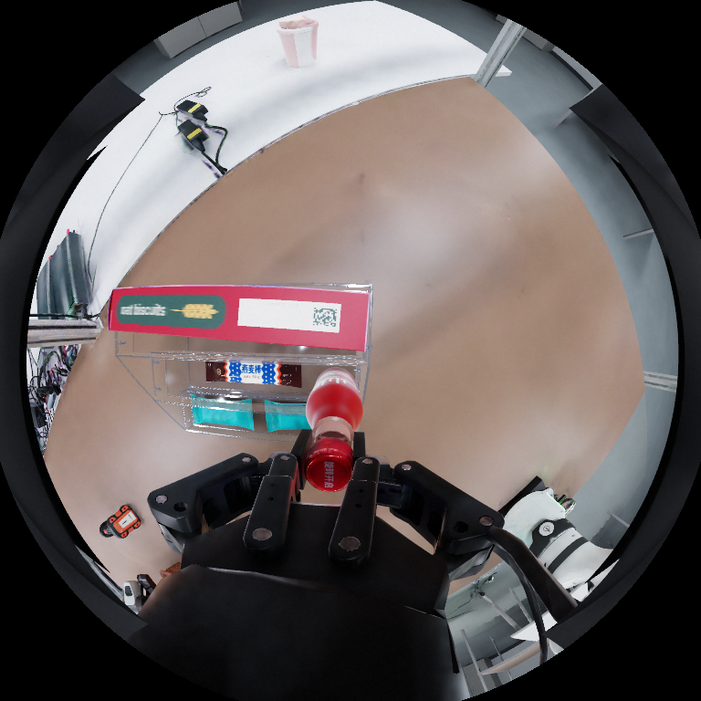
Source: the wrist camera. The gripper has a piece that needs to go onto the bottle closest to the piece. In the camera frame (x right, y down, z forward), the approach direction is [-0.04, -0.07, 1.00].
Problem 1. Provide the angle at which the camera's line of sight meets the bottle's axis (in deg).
26 degrees

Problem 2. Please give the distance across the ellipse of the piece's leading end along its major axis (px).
47 px

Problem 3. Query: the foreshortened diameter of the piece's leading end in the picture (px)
39 px

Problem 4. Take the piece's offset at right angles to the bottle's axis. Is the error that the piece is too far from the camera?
Yes

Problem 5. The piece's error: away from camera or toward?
Away from the camera.

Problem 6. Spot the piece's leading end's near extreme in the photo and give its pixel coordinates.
(332, 436)

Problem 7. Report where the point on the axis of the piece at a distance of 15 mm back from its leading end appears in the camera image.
(329, 470)

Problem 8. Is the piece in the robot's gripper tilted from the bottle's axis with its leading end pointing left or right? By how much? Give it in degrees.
Right, 1 degree

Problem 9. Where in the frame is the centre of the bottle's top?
(332, 447)

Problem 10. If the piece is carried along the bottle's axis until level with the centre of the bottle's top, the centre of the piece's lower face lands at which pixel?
(331, 453)

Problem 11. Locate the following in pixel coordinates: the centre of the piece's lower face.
(331, 457)

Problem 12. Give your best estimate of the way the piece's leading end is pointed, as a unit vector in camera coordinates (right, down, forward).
[-0.01, -0.12, 0.99]

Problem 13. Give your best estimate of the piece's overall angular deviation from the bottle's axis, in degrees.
3 degrees
